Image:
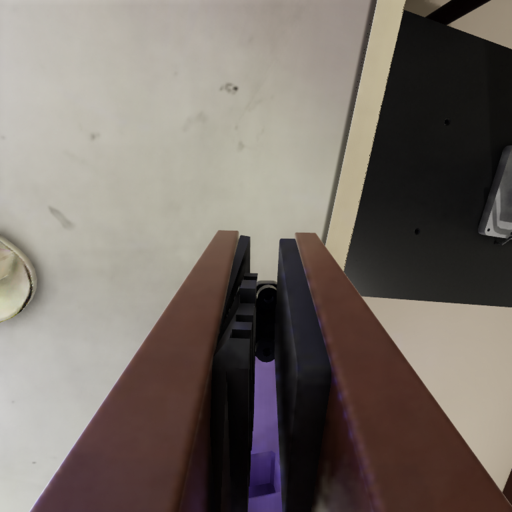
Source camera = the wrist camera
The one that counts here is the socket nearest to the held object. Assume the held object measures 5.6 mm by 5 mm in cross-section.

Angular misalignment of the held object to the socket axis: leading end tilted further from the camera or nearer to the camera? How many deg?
nearer, 3 degrees
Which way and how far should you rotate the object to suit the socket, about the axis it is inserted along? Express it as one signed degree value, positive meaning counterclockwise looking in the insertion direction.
+9°
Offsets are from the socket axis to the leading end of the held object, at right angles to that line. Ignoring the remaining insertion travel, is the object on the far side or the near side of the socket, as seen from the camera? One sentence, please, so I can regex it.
It is on the far side.
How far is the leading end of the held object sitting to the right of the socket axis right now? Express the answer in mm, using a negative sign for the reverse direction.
0.6
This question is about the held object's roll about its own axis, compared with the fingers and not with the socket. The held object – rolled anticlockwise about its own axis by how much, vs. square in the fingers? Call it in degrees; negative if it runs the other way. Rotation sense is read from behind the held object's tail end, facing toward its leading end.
5
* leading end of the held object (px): [265, 357]
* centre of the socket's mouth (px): [257, 473]
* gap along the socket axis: 28.5 mm
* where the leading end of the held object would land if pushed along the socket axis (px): [260, 460]
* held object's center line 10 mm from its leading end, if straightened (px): [267, 316]
